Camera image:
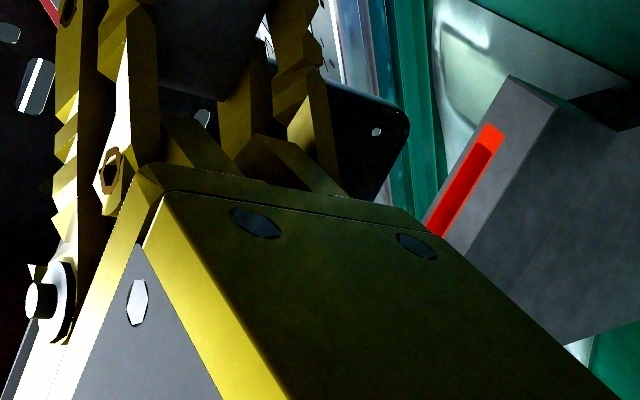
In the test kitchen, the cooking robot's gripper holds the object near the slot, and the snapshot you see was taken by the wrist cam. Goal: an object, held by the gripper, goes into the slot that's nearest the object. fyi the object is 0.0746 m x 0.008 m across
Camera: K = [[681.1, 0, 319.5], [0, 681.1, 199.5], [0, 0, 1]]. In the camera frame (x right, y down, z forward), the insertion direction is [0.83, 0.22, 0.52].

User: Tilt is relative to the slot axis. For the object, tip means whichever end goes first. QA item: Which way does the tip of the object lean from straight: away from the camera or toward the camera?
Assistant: The tip leans 4° away from the camera.

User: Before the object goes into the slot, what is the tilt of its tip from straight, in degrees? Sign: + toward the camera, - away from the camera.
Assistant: -4°

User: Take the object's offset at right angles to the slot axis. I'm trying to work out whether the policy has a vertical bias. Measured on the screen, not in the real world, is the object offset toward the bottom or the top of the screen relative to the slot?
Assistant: Top

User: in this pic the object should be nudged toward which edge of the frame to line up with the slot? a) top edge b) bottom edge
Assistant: b

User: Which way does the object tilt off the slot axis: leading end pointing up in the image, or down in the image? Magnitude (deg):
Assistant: up, 1°

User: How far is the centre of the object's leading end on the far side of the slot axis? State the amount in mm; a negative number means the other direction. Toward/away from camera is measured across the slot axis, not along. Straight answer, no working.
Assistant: 2.8

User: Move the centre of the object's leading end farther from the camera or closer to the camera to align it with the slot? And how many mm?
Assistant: closer, 2.8 mm

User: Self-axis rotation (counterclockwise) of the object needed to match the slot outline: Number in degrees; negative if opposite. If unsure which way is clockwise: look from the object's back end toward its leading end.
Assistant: -2
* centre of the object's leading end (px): (362,207)
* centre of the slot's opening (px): (430,236)
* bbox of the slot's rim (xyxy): [376, 140, 492, 325]
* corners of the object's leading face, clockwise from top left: (401,117), (414,127), (326,291), (316,278)
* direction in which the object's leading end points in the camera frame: [0.79, 0.18, 0.58]
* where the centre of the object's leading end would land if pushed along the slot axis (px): (428,224)
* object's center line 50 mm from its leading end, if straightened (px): (233,173)
